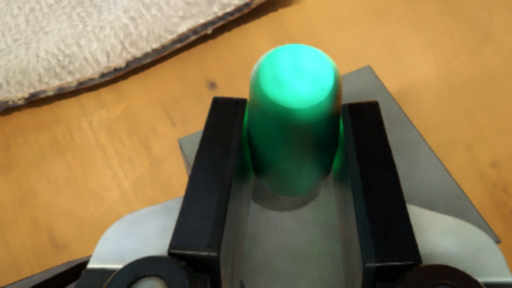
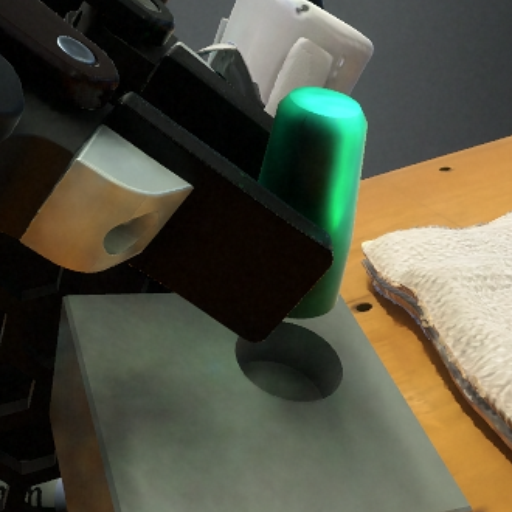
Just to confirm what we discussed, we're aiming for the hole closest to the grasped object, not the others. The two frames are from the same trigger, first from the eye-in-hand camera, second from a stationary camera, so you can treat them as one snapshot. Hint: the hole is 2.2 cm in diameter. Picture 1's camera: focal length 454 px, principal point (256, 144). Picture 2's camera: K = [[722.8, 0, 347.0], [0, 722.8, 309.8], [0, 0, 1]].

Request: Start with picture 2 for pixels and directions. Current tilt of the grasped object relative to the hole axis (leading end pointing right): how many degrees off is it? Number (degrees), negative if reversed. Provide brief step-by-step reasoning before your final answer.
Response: Leading end at (289, 287)
30 mm back along its center line: (323, 130)
If it were straight, that would be at (342, 137)
The difference has a component of 20.2 px left
At about 6.55 px/mm, that's 20.2 / 6.55 = 3.1 mm
Its tail end leans asin(3.1 / 30) = 6° that way, so its leading end points right
Answer: +6

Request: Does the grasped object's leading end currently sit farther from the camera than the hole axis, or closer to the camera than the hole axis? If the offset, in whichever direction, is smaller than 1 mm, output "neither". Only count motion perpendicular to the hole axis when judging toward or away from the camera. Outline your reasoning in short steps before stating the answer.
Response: Picture 2: leading end at (289, 287), hole at (289, 359)
Picture 1: leading end at (291, 157), hole at (282, 171)
Let g be the gap along the axis, d the offset away from picture 2's camera, and s the offset to the right in picture 2
s ≈ -4.7 mm
In picture 2 it looks 11.9 mm out along the axis: 0.76 g + 0.65 d + 0.01 s = 11.9
In picture 1 it looks 1.6 mm across the axis (right is positive): -1.0 d + 0.01 s = 1.6
Solving: g = 17.1 mm, d = -1.6 mm
Answer: closer
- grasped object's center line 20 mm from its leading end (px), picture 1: (298, 115)
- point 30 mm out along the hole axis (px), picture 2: (338, 234)
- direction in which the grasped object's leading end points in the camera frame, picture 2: [-0.22, 0.78, 0.58]
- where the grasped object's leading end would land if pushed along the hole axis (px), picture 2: (264, 356)
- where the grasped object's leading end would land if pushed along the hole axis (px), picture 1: (286, 189)
